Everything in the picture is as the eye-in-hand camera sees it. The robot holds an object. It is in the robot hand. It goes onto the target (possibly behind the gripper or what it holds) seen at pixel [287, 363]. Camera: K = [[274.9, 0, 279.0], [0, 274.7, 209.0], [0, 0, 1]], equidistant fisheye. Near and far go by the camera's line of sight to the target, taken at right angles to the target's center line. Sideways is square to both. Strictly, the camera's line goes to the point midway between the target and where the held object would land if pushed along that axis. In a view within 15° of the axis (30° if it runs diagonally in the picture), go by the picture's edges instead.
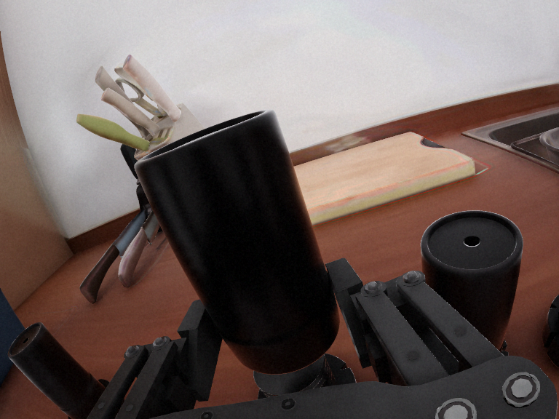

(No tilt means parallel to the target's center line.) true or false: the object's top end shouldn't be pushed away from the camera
false
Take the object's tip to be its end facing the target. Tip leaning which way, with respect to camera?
Away from the camera.
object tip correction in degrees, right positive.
2
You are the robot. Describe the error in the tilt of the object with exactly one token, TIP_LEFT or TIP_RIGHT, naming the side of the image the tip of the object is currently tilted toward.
TIP_LEFT
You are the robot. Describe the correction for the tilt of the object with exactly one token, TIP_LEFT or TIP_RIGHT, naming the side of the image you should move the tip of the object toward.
TIP_RIGHT
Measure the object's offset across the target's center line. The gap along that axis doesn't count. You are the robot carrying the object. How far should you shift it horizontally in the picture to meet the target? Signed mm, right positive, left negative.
-6.5 mm
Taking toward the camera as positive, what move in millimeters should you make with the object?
-8.2 mm
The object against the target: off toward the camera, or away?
toward the camera
